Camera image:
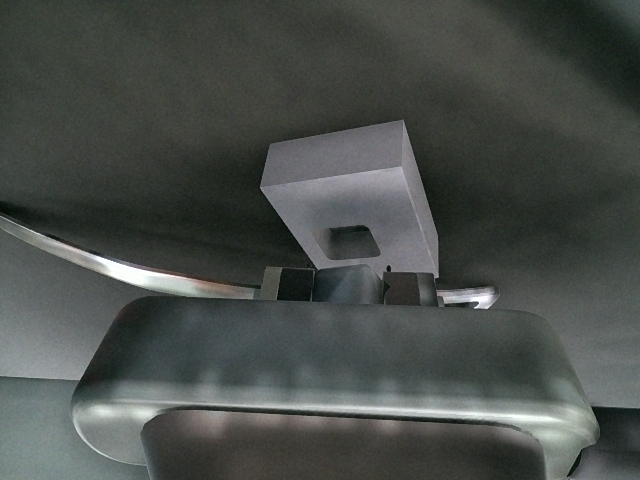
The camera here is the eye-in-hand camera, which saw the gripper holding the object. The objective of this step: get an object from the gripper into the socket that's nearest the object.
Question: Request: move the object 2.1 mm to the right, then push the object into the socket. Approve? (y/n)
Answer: No. That move goes the wrong way. Swing the object's back end 3.4 deg to the left and 4.2 deg toward the viewer, pivoting on its leading end. Twist it 3.6 deg clockwise, as seen from its back end. Move the object 2.1 mm to the left. Then slide it straight in.
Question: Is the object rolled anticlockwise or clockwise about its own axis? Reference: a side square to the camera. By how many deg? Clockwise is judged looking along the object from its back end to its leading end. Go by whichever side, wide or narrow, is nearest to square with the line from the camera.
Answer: 22.0 deg anticlockwise
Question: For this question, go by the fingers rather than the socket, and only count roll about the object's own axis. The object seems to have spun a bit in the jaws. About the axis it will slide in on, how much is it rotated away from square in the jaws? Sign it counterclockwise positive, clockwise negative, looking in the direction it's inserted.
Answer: 22.4°
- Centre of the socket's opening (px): (346, 243)
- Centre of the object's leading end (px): (350, 274)
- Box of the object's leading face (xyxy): [313, 259, 386, 287]
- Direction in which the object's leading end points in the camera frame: [0.06, -0.88, 0.47]
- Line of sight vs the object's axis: 65.6 deg
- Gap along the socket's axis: 10.8 mm
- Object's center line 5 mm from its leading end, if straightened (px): (348, 288)
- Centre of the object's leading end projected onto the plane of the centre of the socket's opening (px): (353, 244)
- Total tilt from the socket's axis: 5.3 deg
